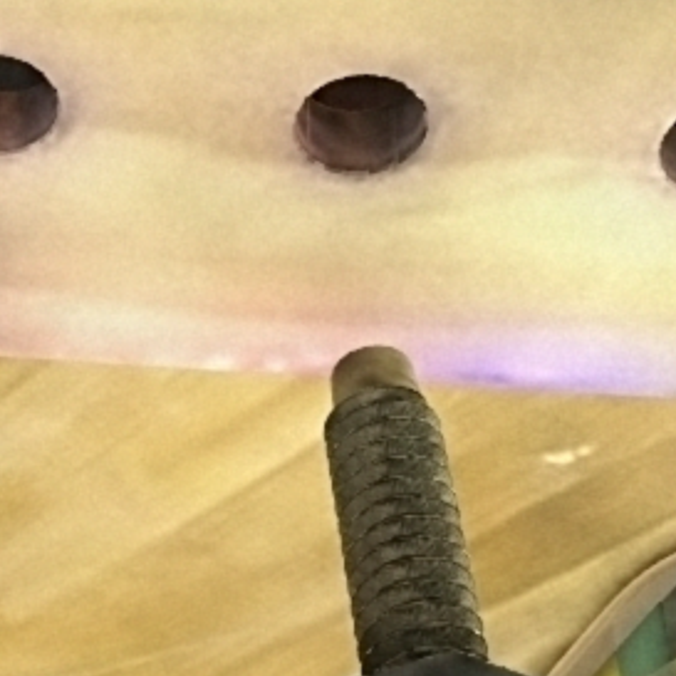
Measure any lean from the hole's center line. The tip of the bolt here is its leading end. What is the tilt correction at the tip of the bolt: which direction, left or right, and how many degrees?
Right, 6°

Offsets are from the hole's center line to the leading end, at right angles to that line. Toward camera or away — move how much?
2.1 mm toward the camera.

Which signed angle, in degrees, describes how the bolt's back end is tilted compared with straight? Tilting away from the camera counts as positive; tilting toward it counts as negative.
-2°

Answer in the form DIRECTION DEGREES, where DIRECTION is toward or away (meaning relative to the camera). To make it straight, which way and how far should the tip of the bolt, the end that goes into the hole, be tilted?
toward 2
